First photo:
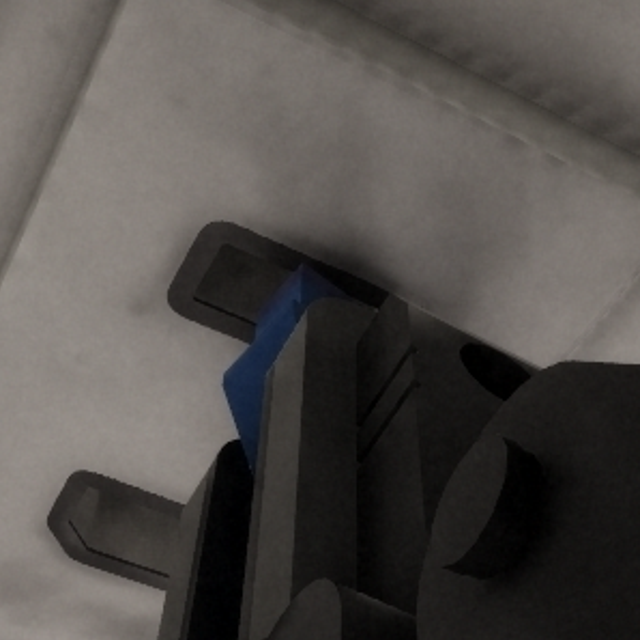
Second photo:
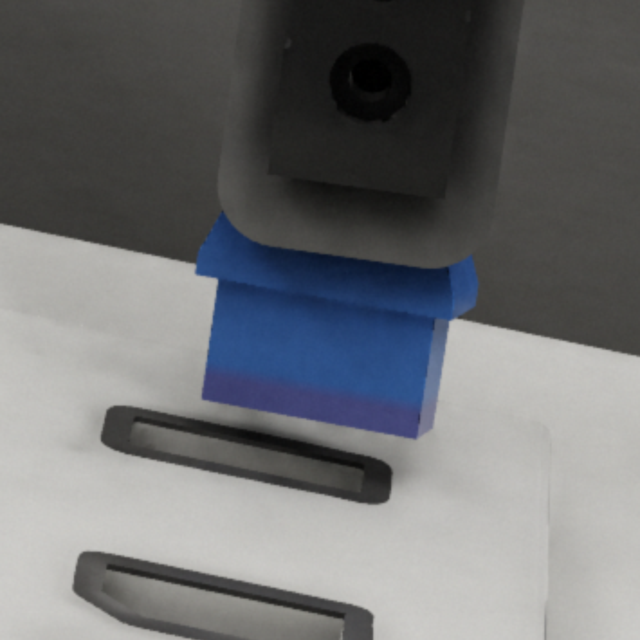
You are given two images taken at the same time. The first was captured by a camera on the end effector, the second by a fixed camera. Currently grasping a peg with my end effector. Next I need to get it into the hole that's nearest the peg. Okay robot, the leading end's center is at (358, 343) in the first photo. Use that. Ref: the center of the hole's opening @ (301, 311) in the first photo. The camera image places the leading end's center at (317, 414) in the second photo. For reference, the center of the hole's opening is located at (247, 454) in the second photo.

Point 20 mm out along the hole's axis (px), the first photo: (290, 465)
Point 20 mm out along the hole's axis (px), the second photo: (295, 223)
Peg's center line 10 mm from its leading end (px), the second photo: (334, 293)
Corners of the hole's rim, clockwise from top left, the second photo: (133, 415), (365, 463), (362, 493), (127, 444)
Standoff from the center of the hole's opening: 3.9 mm
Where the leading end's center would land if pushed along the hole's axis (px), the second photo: (307, 458)
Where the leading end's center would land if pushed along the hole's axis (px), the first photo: (358, 316)

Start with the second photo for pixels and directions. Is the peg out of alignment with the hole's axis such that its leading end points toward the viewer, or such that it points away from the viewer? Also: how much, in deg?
8 deg toward

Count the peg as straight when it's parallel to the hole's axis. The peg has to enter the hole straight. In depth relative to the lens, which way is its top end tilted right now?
Away from the lens

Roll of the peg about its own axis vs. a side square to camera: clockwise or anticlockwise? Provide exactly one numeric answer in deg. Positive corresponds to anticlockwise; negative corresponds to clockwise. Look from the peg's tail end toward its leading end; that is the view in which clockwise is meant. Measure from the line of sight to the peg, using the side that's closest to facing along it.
-11

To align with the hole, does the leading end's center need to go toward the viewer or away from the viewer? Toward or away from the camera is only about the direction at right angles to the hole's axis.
Toward

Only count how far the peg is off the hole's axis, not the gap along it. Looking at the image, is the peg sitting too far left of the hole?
No

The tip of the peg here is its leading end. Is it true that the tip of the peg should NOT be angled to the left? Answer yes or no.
no

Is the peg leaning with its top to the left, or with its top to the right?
Top to the left

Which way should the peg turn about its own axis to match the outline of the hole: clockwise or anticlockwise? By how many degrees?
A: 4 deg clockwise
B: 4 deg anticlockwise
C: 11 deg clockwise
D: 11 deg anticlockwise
D

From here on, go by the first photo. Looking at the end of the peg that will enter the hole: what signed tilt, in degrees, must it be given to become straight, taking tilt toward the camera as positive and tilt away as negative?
9°

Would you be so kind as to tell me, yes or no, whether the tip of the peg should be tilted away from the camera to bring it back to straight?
No
